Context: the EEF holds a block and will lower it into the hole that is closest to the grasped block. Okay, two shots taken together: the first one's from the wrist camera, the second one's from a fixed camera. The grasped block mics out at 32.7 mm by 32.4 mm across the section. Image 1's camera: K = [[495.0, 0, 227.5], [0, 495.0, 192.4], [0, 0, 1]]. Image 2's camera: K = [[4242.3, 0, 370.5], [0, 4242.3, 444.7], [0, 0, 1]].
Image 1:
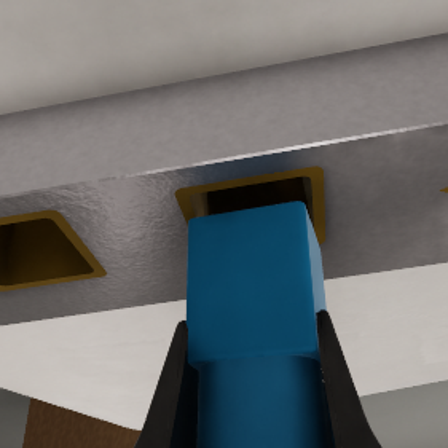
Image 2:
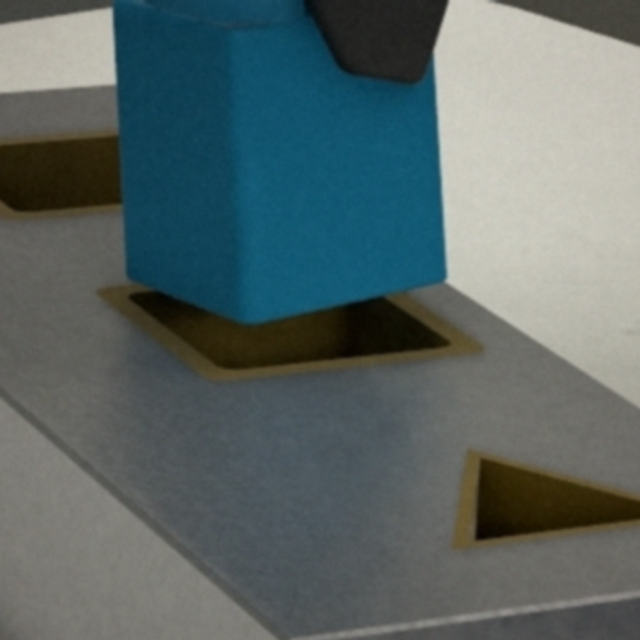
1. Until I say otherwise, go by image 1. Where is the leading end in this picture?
[257, 236]
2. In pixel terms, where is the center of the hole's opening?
[256, 219]
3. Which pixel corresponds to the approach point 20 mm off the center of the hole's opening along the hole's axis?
[263, 279]
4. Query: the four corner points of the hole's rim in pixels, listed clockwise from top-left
[187, 194], [310, 174], [314, 239], [211, 255]
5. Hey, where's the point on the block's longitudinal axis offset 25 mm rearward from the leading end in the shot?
[261, 319]
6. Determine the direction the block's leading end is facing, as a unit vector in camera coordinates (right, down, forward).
[-0.01, -0.84, 0.54]
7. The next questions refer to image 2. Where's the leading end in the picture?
[285, 279]
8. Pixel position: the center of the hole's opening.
[287, 319]
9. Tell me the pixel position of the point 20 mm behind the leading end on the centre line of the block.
[277, 134]
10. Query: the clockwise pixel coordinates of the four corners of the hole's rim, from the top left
[122, 294], [346, 272], [457, 346], [223, 371]
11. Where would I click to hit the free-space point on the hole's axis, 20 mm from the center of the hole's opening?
[293, 176]
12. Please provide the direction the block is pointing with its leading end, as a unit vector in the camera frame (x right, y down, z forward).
[0.05, 0.95, 0.30]
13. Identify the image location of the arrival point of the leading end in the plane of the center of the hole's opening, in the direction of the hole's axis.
[283, 319]
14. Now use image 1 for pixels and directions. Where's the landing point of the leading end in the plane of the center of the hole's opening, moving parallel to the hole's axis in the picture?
[255, 220]
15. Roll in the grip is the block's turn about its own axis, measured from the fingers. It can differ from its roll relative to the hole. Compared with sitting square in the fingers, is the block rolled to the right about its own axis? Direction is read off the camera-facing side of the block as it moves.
no
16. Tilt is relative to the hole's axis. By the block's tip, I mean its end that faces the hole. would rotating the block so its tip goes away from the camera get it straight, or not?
yes
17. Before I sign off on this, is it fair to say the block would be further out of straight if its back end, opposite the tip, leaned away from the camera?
Yes
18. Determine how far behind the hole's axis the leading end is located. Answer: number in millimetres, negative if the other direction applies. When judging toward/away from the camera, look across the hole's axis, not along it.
0
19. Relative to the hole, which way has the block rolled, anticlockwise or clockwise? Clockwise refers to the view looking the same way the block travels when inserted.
anticlockwise
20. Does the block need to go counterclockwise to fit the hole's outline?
No
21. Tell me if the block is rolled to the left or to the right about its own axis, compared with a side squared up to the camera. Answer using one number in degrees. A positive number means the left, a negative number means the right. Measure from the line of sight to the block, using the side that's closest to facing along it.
13
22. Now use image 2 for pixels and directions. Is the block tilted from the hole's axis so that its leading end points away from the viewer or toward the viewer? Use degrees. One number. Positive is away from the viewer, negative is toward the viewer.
-2
